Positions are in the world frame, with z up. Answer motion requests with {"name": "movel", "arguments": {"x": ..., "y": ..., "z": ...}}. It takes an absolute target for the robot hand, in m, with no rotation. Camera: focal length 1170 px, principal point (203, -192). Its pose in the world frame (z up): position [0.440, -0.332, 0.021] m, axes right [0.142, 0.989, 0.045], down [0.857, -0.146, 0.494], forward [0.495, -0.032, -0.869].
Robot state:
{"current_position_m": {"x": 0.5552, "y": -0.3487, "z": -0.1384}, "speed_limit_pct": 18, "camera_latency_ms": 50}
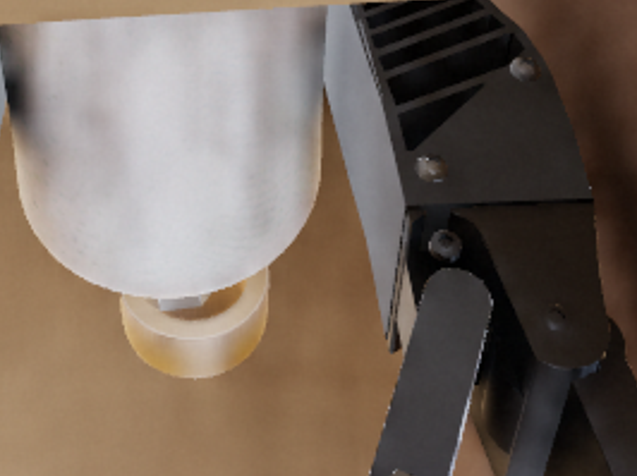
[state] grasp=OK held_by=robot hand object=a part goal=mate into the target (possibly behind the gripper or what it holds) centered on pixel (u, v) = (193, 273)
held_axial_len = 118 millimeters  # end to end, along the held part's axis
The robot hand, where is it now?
{"x": 0.5552, "y": -0.3487, "z": -0.1384}

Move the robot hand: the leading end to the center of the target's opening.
{"name": "movel", "arguments": {"x": 0.5569, "y": -0.3457, "z": -0.1382}}
